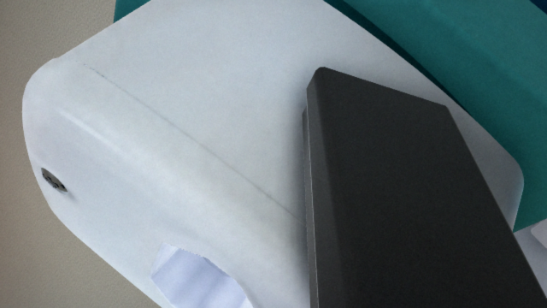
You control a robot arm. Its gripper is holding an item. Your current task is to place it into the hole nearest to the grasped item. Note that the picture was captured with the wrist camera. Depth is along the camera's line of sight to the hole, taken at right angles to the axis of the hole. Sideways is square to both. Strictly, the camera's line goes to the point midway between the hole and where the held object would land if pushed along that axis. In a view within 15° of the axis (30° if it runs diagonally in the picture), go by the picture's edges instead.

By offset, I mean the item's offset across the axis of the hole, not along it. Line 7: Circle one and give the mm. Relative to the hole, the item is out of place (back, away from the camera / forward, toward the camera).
Forward, toward the camera, 12.5 mm
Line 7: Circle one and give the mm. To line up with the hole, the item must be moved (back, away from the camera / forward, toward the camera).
Back, away from the camera, 12.5 mm
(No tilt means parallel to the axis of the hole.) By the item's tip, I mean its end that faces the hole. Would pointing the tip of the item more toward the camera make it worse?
Yes
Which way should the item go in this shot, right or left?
It should go left.
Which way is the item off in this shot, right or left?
It's off to the right.
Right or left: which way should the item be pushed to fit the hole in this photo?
It should be pushed to the left.
